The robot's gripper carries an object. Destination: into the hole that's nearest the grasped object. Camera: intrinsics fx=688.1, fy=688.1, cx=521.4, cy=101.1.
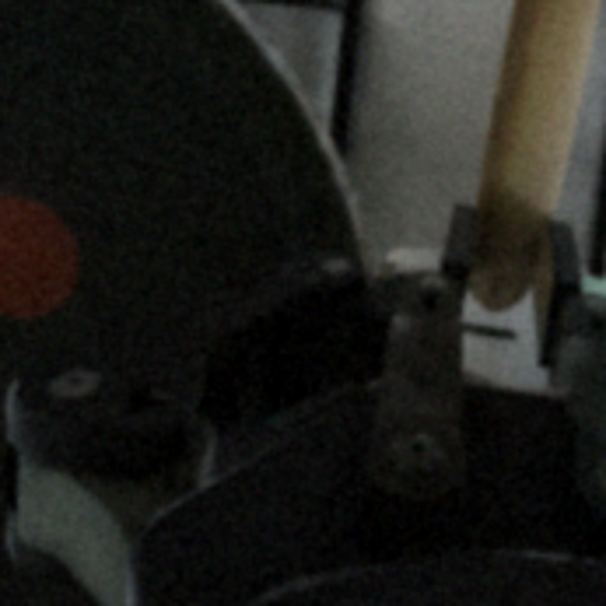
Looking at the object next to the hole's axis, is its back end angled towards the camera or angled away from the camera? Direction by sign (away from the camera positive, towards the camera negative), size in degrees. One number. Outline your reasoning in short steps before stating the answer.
If it were straight, the object would be seen about 70° from end-on
It's seen about 49° from end-on
Its back end leans 70 - 49 = 21° towards the camera, so its leading end points away from the camera
Final answer: -21
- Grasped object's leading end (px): (494, 305)
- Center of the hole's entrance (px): (480, 330)
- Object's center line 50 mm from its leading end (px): (524, 149)
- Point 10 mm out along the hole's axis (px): (486, 296)
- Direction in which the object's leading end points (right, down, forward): [-0.17, 0.90, 0.41]
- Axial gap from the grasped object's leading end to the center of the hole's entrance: 8.5 mm
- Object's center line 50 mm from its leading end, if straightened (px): (527, 129)
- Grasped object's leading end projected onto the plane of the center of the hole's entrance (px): (488, 334)
